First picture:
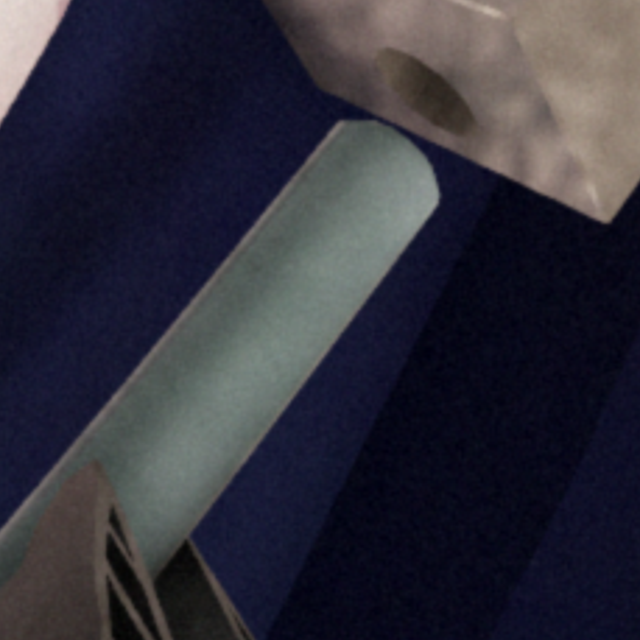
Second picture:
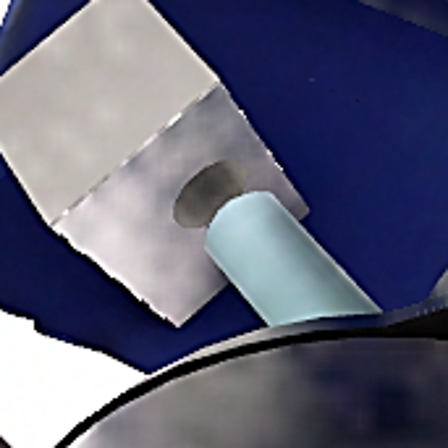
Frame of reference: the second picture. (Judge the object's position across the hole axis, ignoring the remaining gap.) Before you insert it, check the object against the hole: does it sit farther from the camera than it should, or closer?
Closer
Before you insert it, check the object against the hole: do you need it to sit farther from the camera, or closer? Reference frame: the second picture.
Farther
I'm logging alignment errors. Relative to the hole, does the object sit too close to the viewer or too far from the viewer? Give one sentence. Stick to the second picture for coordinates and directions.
It sits too close to the viewer.
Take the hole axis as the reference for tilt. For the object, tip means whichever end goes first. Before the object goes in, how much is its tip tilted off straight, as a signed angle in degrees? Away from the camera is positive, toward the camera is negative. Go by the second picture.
+2°
